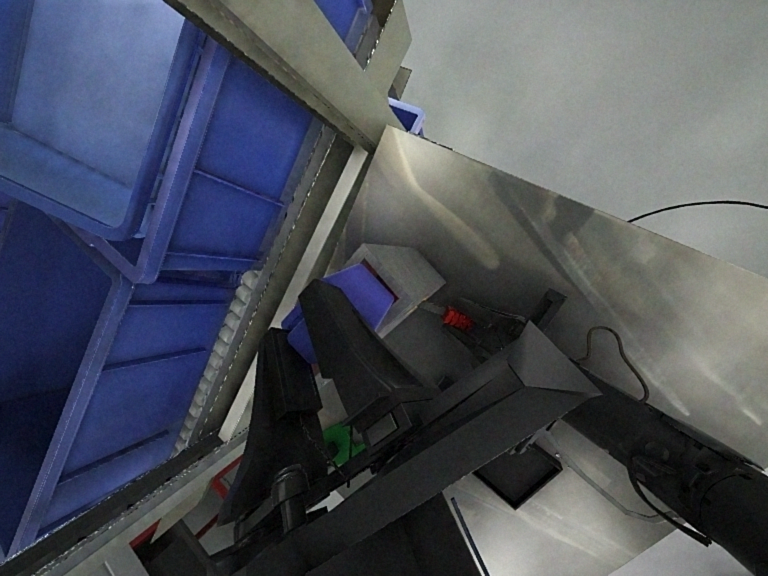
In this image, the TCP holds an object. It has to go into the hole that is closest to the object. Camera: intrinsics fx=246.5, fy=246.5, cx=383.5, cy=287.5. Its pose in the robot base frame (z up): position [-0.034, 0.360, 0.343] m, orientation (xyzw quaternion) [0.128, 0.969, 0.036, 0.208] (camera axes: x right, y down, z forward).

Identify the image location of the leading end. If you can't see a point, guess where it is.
[359, 298]
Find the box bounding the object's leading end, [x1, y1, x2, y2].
[325, 261, 396, 332]
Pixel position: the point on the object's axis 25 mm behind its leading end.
[350, 306]
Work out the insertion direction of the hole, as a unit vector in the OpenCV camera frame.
[0.39, -0.12, 0.91]
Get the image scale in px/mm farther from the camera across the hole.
1.0
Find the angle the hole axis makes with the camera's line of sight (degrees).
29
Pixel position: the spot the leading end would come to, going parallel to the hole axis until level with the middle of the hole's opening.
[363, 296]
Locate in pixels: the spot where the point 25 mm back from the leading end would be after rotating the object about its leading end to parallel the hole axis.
[343, 303]
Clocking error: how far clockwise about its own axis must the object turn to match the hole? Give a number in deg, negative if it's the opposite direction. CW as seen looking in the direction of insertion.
0
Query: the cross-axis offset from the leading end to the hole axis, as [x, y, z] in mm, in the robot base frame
[-0.1, -0.5, 0.0]
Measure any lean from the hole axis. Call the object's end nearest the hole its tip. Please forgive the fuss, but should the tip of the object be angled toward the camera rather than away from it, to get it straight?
Yes
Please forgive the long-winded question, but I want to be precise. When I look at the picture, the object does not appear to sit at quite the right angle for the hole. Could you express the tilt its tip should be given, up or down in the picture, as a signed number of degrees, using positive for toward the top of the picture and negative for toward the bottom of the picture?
-9°
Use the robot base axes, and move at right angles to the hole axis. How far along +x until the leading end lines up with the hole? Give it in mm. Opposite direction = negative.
-0.1
